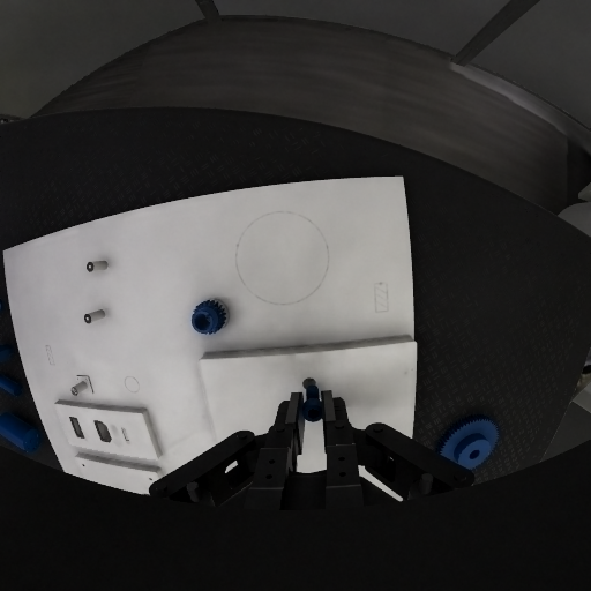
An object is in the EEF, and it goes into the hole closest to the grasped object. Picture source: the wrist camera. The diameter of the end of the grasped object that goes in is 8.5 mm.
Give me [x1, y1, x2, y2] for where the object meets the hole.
[240, 340, 360, 460]
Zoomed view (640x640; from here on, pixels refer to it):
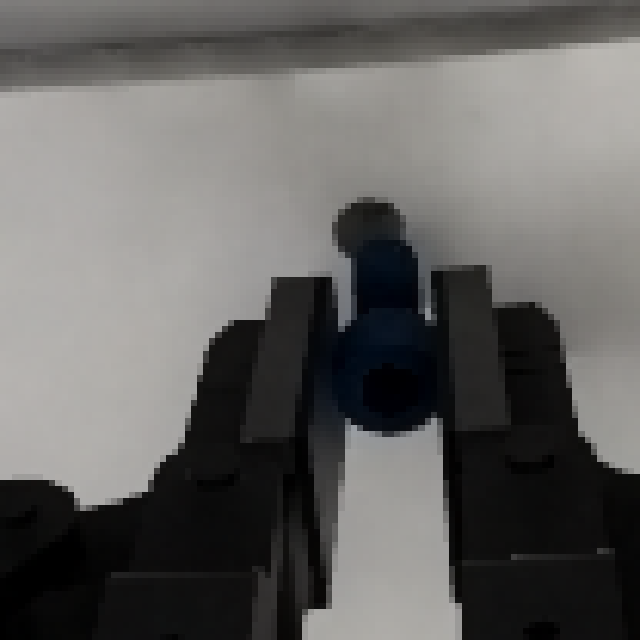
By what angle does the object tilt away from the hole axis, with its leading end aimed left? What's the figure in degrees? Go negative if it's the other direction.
+0.3
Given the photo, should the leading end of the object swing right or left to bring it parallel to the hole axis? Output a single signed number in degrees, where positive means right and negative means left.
+0.3
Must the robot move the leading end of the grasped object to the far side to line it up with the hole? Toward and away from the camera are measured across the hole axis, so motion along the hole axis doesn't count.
No
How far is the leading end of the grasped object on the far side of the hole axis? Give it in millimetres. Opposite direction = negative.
+4
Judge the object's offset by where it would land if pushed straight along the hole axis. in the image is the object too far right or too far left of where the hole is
too far right
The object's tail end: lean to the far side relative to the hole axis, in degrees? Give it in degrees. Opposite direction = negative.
+4.4
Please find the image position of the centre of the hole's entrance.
(370, 232)
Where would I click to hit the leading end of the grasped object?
(385, 262)
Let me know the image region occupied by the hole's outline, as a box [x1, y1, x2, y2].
[334, 200, 405, 264]
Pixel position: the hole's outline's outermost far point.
(371, 264)
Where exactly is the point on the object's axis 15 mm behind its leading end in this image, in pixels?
(387, 326)
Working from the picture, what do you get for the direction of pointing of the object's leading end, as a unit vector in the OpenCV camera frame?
[0.03, -0.22, 0.97]
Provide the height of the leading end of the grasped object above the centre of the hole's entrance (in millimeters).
1
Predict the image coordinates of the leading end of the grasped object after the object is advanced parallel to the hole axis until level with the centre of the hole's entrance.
(384, 260)
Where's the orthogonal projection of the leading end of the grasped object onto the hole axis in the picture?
(370, 234)
